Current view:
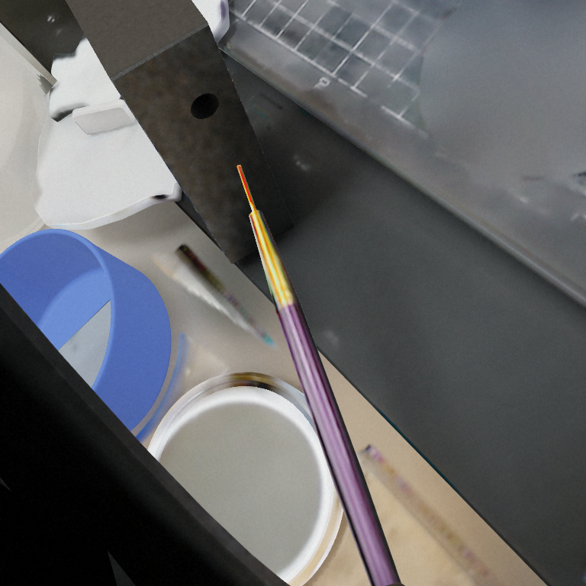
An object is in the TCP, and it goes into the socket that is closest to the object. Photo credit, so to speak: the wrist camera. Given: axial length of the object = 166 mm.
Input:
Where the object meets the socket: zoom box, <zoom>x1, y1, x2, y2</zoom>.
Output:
<zoom>80, 0, 340, 260</zoom>
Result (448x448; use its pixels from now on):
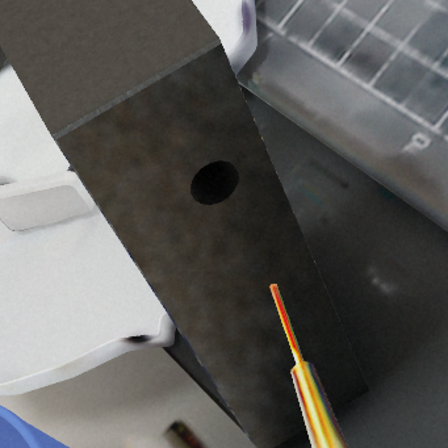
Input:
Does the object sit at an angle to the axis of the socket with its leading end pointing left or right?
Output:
Right
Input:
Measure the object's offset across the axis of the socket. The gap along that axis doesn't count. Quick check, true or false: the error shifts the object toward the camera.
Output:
False
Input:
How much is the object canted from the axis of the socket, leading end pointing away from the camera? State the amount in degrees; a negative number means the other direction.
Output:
-8
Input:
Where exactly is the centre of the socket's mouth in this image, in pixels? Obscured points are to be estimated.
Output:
(214, 183)
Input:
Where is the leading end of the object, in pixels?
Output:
(273, 285)
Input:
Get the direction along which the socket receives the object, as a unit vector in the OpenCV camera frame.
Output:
[-0.47, -0.74, 0.48]
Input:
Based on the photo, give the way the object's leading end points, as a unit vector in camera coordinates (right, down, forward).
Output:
[-0.32, -0.89, 0.34]
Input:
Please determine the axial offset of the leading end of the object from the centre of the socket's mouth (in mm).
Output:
14 mm
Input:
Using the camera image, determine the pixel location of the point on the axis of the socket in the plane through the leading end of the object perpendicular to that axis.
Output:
(257, 247)
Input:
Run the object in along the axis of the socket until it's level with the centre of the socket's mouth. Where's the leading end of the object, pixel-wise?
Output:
(231, 222)
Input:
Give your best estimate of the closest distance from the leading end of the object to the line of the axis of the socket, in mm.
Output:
8 mm
